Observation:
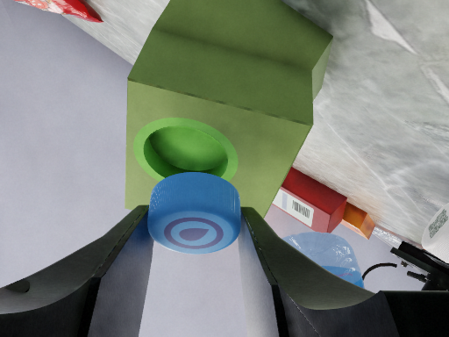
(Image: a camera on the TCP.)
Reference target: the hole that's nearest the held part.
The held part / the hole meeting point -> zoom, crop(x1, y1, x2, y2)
crop(50, 80, 270, 300)
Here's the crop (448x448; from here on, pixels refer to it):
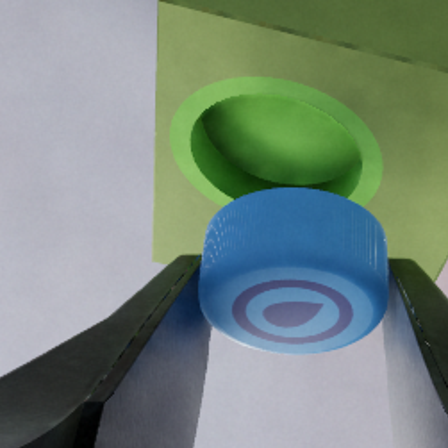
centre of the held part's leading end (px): x=296, y=246
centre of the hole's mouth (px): x=275, y=159
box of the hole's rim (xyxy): [190, 93, 362, 214]
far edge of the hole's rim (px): x=264, y=211

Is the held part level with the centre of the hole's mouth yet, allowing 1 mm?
no
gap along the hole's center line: 19 mm
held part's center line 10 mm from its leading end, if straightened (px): x=286, y=292
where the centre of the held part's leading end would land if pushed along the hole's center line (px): x=313, y=170

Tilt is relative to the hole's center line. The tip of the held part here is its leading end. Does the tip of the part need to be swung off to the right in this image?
Yes.

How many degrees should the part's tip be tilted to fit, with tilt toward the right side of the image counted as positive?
7°

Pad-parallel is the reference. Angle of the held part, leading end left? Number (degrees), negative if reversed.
-1

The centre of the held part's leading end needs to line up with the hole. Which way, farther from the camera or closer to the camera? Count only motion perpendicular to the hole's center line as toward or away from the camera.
closer

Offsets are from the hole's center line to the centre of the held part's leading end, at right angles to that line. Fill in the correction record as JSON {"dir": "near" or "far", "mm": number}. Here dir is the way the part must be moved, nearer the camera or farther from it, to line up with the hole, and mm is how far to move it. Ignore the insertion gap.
{"dir": "near", "mm": 1}
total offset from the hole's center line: 8 mm
